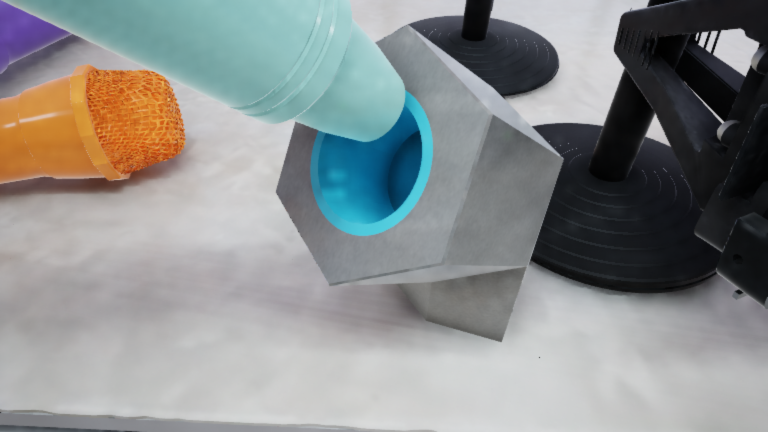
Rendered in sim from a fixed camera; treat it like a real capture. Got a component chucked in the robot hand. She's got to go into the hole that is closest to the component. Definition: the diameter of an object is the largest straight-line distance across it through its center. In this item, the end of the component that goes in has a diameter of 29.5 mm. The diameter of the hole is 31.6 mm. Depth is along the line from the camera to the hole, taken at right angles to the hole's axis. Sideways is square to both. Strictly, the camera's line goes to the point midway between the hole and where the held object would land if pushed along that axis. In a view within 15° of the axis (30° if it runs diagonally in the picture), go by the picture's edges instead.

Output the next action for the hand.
Swing the component's back end 7° down in the image and 5° toward the camera, pivoting on its leading end. Move the component 12.0 mm down in the image and 0.8 mm away from the camera. Then guide it straight in.
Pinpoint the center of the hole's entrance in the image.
(366, 158)
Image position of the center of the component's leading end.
(378, 108)
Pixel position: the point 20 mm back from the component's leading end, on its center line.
(317, 67)
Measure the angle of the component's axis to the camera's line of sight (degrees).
46°
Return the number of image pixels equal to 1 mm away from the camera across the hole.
3.2
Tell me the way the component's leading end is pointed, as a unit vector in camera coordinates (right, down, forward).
[0.60, 0.24, 0.77]
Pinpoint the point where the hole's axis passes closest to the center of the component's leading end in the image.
(358, 156)
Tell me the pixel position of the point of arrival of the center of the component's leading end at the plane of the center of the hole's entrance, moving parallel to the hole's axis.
(385, 112)
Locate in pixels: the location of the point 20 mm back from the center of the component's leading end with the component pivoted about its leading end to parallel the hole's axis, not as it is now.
(317, 81)
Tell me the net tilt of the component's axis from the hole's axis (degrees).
9°
